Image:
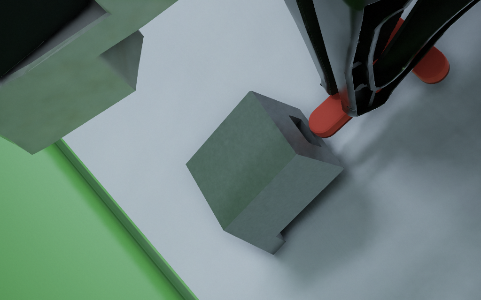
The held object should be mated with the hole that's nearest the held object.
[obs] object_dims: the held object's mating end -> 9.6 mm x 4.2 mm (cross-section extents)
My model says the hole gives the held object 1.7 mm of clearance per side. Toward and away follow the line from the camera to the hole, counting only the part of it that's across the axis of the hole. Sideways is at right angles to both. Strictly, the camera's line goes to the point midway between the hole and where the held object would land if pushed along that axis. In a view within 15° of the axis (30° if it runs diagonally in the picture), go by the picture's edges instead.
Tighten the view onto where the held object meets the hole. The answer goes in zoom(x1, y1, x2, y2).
zoom(260, 90, 360, 190)
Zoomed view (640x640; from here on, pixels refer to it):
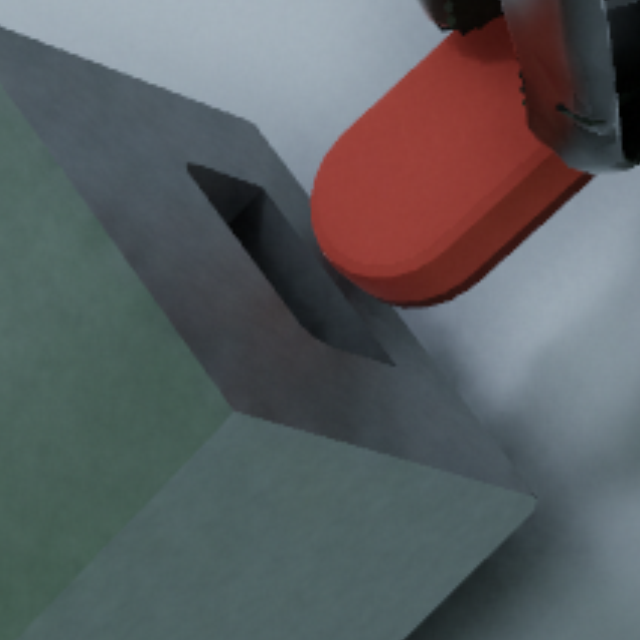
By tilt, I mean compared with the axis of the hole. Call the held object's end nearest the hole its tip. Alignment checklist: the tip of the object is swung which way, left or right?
left
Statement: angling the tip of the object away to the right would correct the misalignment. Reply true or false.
true
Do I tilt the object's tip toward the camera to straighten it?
No.
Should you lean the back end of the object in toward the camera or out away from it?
toward
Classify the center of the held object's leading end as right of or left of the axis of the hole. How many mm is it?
2.1 mm right
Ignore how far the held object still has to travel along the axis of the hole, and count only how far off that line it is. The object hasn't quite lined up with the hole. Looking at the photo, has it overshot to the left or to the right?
It has overshot to the right.
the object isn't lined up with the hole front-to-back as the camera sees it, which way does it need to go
forward, toward the camera
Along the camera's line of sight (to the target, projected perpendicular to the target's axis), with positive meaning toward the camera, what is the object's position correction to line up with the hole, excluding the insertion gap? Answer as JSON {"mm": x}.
{"mm": 2.6}
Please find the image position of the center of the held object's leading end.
(338, 269)
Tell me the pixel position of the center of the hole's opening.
(286, 261)
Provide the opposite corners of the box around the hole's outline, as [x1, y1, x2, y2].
[176, 156, 398, 367]
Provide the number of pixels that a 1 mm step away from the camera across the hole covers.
5.9
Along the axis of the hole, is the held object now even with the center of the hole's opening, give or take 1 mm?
yes
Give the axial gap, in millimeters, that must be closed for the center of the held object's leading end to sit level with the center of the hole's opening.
0.7 mm
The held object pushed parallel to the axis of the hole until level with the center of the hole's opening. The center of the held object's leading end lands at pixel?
(328, 279)
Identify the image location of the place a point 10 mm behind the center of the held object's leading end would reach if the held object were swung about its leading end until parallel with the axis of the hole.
(476, 125)
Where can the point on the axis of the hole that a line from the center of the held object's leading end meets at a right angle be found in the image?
(296, 251)
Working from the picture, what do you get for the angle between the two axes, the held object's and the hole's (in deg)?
11
